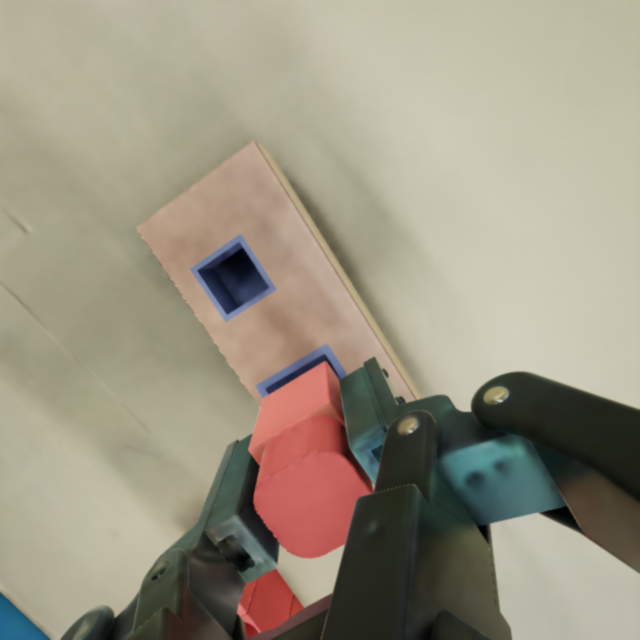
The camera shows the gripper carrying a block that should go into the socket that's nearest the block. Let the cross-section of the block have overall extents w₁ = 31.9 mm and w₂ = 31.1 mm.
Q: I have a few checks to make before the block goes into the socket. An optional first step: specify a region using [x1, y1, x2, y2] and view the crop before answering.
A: [150, 300, 450, 600]
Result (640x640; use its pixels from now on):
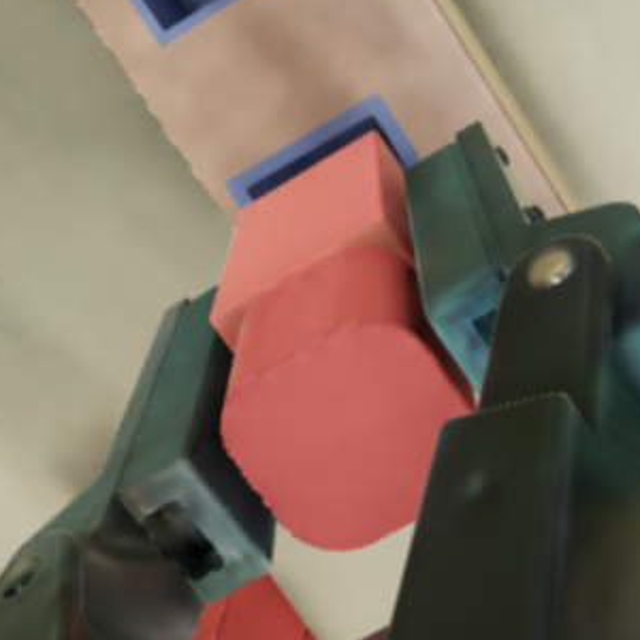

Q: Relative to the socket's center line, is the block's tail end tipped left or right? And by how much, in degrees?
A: Right, 7.0°

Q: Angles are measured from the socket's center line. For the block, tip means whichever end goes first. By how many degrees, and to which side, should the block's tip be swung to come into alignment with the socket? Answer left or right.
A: 7.0 degrees, right

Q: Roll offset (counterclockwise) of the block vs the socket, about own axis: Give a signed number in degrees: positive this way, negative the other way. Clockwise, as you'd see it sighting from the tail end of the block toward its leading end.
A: -0.7

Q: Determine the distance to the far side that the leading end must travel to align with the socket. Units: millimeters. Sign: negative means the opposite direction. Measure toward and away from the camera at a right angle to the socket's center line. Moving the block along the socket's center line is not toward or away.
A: 2

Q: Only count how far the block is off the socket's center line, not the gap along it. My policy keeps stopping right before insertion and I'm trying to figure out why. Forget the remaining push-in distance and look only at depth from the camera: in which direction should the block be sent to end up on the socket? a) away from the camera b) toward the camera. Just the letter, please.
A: a

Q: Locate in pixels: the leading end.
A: [350, 234]

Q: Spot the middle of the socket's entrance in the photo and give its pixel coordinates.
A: [350, 216]

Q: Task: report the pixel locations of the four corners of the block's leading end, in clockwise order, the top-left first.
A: [238, 210], [375, 128], [460, 258], [327, 334]

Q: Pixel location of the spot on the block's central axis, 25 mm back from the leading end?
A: [351, 301]

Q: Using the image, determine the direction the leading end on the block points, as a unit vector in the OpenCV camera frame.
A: [-0.02, -0.22, 0.98]

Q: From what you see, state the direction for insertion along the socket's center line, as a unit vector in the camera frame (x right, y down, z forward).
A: [0.10, -0.20, 0.97]

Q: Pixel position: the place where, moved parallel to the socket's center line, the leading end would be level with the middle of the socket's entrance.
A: [357, 209]

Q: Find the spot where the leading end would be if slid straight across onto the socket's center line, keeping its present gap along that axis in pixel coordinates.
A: [343, 241]
